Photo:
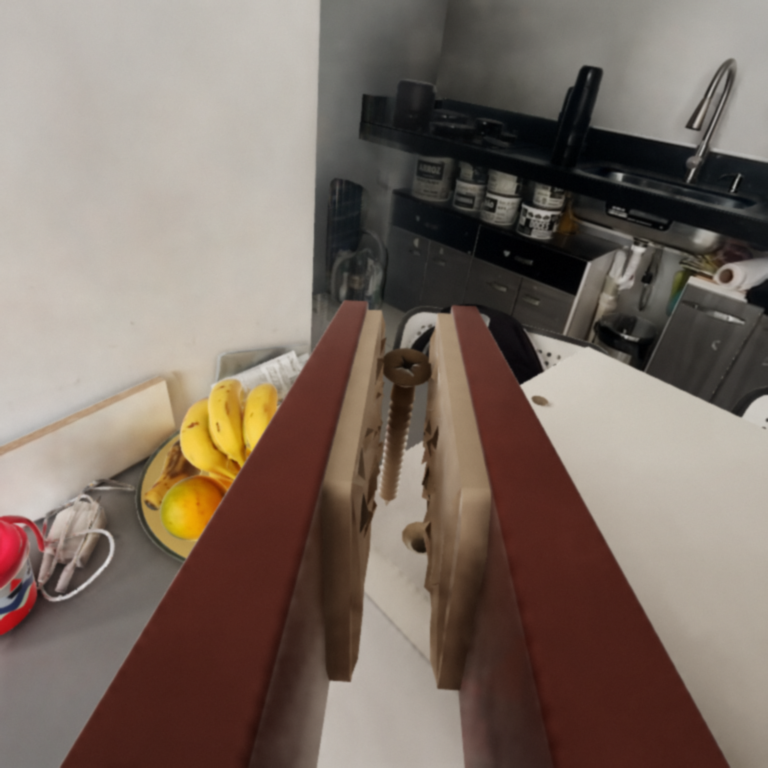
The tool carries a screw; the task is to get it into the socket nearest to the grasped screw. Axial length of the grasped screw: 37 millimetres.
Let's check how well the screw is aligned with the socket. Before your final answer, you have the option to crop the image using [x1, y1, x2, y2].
[260, 340, 510, 590]
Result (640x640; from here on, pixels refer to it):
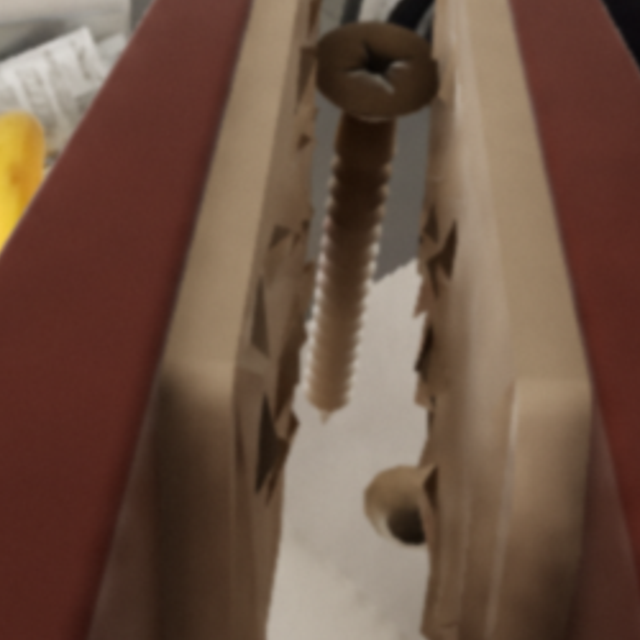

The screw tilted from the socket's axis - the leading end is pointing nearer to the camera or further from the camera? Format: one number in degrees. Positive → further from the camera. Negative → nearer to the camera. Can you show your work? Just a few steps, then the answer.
If it were straight, the screw would be seen about 42° from end-on
It's seen about 31° from end-on
Its back end leans 42 - 31 = 11° nearer to the camera, so its leading end points further from the camera
=> 11

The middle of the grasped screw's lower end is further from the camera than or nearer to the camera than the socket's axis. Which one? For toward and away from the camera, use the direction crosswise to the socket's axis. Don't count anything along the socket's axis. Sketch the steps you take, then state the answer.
Leading end at (323, 425), socket at (415, 506)
Gap along the axis ≈ 3.7 mm
Pushed straight in, it lands at (317, 458)
Its miss has a component of 25.3 px further from the camera
Scale that way ≈ 10.57 px/mm
Offset = 25.3 / 10.57 = 2.4 mm
=> further
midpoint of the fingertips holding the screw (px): (372, 105)
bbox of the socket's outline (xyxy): [372, 471, 458, 543]
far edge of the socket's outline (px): (420, 472)
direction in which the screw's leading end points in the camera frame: [-0.08, 0.71, 0.70]
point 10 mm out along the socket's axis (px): (437, 412)
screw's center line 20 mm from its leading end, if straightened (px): (356, 215)
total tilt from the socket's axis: 11 deg
